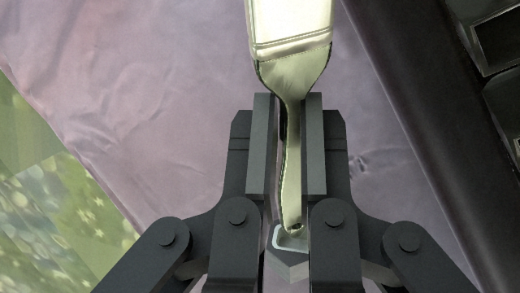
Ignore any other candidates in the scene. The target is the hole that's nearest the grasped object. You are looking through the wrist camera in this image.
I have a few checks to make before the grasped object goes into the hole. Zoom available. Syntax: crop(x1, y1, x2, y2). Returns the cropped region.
crop(250, 160, 350, 260)
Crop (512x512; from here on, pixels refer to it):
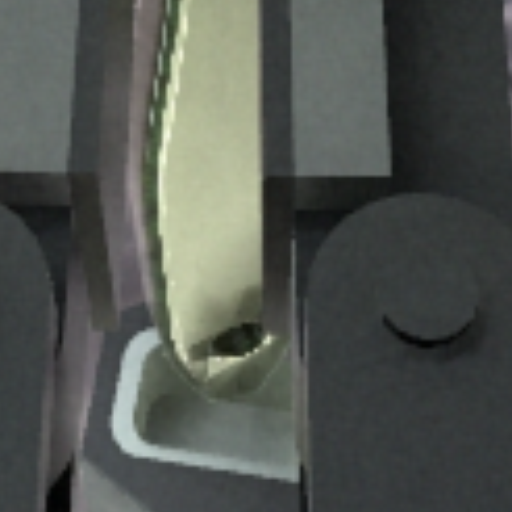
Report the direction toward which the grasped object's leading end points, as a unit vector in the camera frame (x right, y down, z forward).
[0.07, 0.64, 0.77]
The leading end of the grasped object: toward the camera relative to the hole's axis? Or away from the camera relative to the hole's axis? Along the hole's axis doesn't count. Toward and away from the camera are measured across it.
Away
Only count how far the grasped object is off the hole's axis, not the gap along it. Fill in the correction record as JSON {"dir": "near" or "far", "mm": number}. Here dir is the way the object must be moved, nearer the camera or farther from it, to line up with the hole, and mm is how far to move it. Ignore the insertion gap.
{"dir": "near", "mm": 2.0}
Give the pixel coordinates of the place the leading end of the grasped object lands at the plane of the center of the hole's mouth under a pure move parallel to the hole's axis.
[227, 382]
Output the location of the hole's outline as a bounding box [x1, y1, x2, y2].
[128, 338, 321, 470]
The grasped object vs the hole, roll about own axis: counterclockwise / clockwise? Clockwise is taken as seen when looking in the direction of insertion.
Counterclockwise
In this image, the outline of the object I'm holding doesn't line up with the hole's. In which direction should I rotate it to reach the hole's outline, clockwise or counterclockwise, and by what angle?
Clockwise, 28°.
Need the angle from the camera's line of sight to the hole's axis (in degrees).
23°
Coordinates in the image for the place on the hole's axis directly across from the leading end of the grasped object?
[225, 392]
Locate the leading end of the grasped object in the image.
[227, 371]
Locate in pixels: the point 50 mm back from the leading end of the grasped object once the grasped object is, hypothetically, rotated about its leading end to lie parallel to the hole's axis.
[223, 81]
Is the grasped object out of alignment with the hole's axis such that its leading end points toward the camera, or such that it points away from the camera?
Toward
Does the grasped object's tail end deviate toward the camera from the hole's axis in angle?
No
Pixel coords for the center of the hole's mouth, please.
[225, 403]
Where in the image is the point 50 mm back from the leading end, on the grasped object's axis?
[219, 34]
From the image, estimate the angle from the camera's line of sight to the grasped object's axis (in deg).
29°
